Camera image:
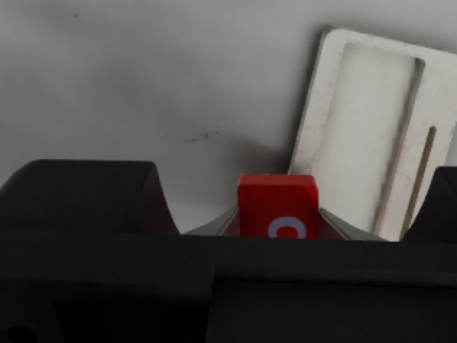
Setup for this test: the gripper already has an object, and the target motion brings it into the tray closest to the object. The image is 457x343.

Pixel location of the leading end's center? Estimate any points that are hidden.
(277, 213)
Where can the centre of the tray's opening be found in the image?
(355, 166)
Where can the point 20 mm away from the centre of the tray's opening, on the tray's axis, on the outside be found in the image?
(367, 195)
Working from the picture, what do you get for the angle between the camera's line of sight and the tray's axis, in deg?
32 degrees
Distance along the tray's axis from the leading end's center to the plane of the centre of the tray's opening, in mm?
10 mm
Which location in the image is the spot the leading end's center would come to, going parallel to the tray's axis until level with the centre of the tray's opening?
(277, 197)
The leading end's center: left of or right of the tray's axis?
left
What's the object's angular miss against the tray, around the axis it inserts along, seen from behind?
14 degrees counterclockwise
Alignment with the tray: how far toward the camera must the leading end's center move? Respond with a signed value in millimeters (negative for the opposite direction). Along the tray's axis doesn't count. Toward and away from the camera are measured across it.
8
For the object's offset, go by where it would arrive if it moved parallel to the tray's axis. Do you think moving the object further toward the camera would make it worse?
No
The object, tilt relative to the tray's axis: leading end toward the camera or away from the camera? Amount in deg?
away, 7 degrees
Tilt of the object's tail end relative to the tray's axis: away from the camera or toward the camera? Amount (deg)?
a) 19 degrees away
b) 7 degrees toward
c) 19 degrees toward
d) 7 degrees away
b
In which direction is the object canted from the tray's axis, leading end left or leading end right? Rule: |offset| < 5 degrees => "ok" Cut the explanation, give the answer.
ok
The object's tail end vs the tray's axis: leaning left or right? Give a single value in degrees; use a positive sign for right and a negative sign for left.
2
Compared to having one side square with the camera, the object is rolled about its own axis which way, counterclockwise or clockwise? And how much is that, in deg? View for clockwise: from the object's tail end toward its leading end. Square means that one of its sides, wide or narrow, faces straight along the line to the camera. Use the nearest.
clockwise, 1 degree
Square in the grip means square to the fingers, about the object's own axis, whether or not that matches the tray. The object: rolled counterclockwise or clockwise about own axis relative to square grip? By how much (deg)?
counterclockwise, 1 degree
